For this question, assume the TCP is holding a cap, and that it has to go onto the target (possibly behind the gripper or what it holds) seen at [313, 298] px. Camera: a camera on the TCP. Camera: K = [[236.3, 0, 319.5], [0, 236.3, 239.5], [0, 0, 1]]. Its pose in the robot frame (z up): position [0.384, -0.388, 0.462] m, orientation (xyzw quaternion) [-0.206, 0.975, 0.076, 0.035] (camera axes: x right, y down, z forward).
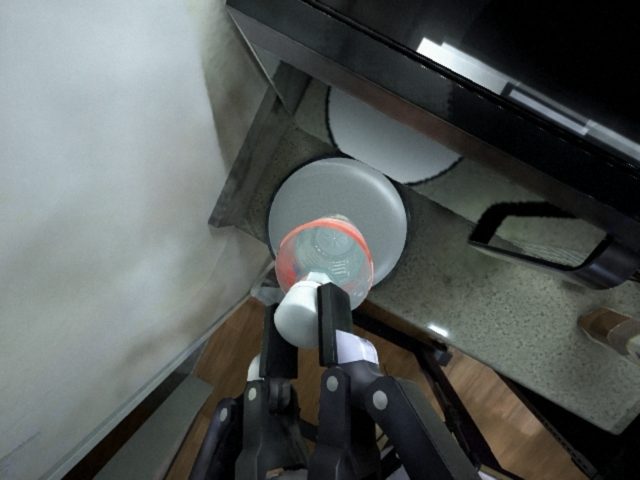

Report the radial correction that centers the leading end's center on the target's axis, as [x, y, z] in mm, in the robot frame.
[0.3, 0.4, 0.0]
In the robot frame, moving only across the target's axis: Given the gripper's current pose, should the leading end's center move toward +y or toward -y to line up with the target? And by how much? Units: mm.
+y, 0.4 mm
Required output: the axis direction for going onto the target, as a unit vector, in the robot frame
[0.00, 0.00, -1.00]
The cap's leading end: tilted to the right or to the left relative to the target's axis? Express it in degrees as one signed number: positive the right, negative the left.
7
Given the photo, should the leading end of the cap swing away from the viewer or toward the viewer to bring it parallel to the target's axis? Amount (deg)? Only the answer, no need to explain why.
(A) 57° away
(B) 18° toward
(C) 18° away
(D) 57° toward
C
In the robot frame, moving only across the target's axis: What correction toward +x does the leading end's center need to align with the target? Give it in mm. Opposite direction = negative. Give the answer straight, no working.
0.3
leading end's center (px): [312, 303]
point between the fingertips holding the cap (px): [306, 298]
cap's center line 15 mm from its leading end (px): [302, 320]
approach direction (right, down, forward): [0.10, -0.13, 0.99]
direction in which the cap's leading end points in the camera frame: [0.30, -0.38, 0.87]
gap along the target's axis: 8.7 mm
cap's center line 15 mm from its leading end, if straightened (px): [308, 314]
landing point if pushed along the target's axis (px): [314, 297]
